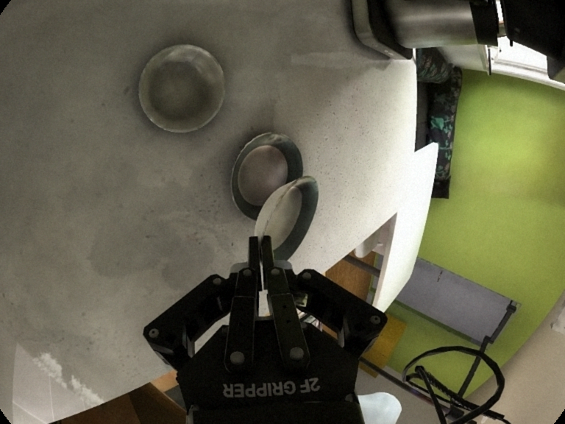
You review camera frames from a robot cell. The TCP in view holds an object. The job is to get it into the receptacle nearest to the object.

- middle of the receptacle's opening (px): [271, 177]
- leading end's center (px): [274, 215]
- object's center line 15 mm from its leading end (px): [288, 222]
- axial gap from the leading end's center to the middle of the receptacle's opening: 26.8 mm
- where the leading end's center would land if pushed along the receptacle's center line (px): [257, 207]
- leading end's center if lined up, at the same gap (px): [289, 183]

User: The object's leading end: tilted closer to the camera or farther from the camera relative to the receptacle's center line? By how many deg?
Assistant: 18° closer

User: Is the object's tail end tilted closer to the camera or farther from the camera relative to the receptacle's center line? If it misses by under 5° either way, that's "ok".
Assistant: farther

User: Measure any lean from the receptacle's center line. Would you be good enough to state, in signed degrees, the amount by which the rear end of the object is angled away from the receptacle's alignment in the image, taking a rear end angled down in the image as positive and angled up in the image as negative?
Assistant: +2°
